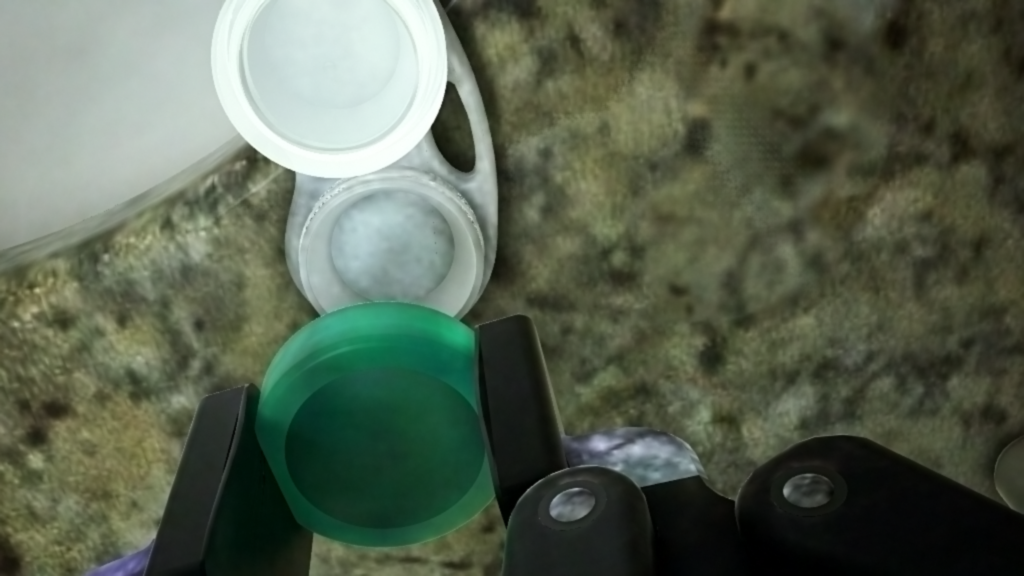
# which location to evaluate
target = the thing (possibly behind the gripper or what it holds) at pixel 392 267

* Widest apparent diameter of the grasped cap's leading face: 248 px
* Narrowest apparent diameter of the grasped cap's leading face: 203 px
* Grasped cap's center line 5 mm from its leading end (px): [385, 430]
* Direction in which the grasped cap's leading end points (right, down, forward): [-0.10, -0.48, 0.87]
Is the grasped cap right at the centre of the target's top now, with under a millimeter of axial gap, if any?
No
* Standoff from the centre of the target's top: 28.2 mm
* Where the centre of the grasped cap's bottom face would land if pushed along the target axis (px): [391, 306]
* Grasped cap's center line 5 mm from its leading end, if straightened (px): [384, 429]
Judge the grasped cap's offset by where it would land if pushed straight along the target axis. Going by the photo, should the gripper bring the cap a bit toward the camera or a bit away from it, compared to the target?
A bit toward the camera, 6.3 mm.
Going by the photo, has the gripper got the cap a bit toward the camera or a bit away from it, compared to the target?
A bit away from the camera, 6.3 mm.
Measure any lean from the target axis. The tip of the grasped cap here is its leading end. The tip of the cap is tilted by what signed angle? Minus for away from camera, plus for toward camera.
+3°
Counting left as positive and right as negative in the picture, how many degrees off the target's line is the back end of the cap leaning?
-2°
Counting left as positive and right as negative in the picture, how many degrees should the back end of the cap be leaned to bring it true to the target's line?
2°
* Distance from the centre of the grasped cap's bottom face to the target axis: 6.4 mm
